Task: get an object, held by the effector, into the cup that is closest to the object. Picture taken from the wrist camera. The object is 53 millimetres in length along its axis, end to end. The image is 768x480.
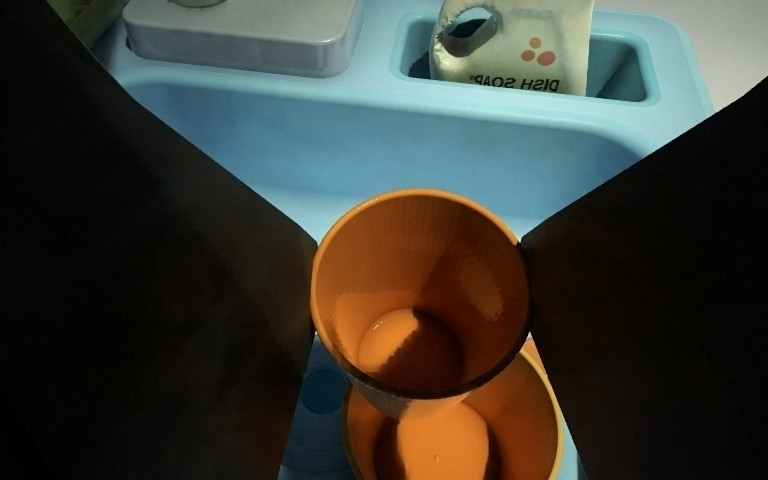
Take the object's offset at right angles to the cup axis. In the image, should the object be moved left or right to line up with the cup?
Right
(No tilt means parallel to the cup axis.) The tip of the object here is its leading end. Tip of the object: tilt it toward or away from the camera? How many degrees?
Toward, 8.3°
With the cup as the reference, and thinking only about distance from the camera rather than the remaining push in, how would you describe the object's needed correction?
Closer to the camera
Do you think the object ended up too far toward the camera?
No
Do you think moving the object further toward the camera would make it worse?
No
